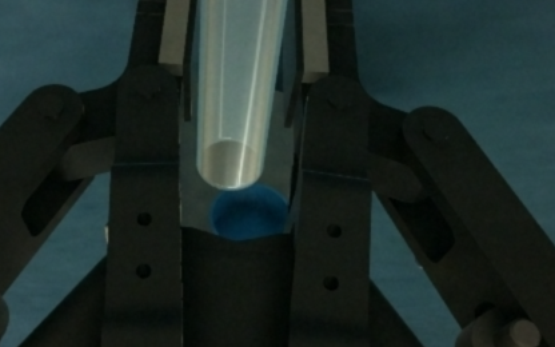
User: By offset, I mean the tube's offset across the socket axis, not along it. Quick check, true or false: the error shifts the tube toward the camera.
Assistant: False
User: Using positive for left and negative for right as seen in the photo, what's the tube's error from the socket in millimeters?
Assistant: +8.6 mm
